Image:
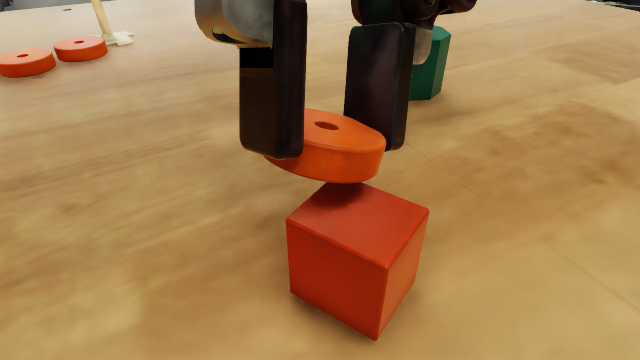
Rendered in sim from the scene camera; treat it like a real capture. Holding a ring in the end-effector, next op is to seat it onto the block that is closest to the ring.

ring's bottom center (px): (318, 156)
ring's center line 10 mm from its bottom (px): (325, 125)
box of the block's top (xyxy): [282, 170, 431, 268]
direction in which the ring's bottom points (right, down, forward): [-0.20, 0.90, 0.40]
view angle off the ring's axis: 70°
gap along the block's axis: 9 mm
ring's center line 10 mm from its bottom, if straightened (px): (318, 127)
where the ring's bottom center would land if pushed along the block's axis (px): (318, 182)
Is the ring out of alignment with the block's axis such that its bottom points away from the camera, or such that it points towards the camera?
towards
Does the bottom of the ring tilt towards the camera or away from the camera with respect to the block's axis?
towards
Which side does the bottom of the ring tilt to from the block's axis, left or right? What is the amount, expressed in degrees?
11° left
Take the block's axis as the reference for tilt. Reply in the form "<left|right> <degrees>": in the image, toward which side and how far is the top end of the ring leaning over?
right 11
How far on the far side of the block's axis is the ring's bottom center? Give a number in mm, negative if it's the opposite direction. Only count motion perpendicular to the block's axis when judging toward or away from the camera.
14
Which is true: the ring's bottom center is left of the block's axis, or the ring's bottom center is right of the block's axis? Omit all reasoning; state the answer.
left
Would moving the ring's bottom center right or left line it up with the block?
right
